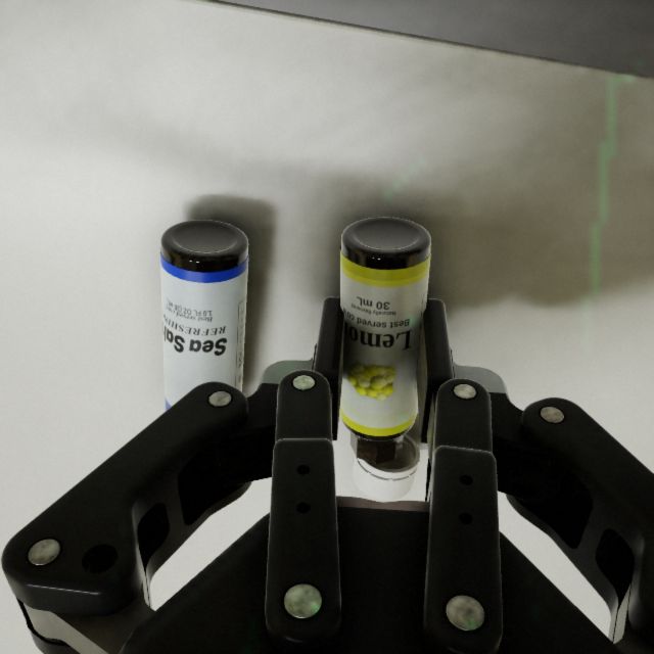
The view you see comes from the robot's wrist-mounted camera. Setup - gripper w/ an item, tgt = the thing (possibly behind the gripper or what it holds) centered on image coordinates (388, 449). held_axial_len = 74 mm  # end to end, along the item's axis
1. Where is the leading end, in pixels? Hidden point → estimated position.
(376, 445)
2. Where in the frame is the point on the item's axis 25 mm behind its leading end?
(379, 384)
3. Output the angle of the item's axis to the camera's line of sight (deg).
46.5°
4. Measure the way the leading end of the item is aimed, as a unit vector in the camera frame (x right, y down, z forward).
[0.01, 0.83, 0.55]
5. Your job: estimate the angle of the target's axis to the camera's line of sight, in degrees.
46.9°
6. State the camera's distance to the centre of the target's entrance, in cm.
22.4 cm
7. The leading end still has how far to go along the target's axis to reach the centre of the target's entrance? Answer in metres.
0.002 m
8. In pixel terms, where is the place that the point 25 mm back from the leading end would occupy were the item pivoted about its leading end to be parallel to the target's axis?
(388, 384)
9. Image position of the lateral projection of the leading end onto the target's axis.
(390, 443)
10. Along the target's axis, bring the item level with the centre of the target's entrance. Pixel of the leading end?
(375, 451)
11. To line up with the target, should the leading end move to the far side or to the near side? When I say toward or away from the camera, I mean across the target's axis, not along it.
far side
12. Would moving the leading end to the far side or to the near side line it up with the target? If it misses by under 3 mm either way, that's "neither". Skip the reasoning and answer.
neither
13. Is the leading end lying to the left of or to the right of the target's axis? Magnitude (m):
left, 0.004 m
